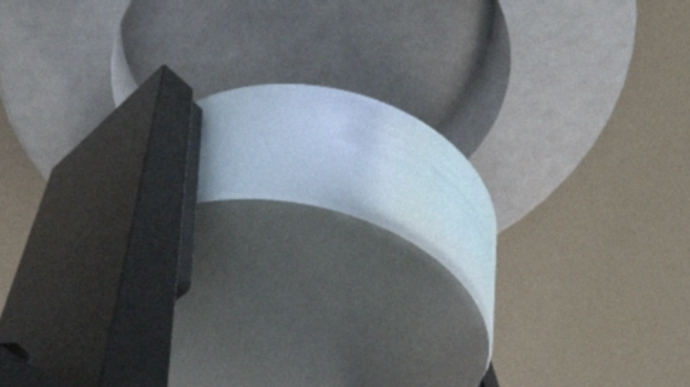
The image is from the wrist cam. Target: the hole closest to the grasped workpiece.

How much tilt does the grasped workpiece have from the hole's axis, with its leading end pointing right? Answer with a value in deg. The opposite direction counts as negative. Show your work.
Leading end at (305, 229)
20 mm back along its center line: (289, 312)
If it were straight, that would be at (309, 312)
The difference has a component of 20.3 px left
At about 5.76 px/mm, that's 20.3 / 5.76 = 3.5 mm
Its rear end leans asin(3.5 / 20) = 10° that way, so its leading end points right
So: +10
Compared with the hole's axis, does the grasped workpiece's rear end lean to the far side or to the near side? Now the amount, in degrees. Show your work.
Leading end at (305, 229)
20 mm back along its center line: (289, 312)
If it were straight, that would be at (309, 312)
The difference has a component of 0.3 px to the far side
At about 3.59 px/mm, that's 0.3 / 3.59 = 0.1 mm
Its rear end leans asin(0.1 / 20) = 0° that way
So: 0°
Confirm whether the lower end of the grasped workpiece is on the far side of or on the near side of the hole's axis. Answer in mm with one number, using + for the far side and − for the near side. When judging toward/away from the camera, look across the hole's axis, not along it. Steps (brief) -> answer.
Leading end at (305, 229), hole at (309, 90)
Gap along the axis ≈ 13.5 mm
Pushed straight in, it lands at (303, 180)
Its miss has a component of 89.7 px to the far side
Scale that way ≈ 4.04 px/mm
Offset = 89.7 / 4.04 = 22.2 mm
So: +22.2
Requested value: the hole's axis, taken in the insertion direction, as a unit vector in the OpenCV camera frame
[0.01, -0.74, 0.67]
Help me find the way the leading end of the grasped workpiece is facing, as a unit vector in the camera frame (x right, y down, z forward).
[0.18, -0.74, 0.64]
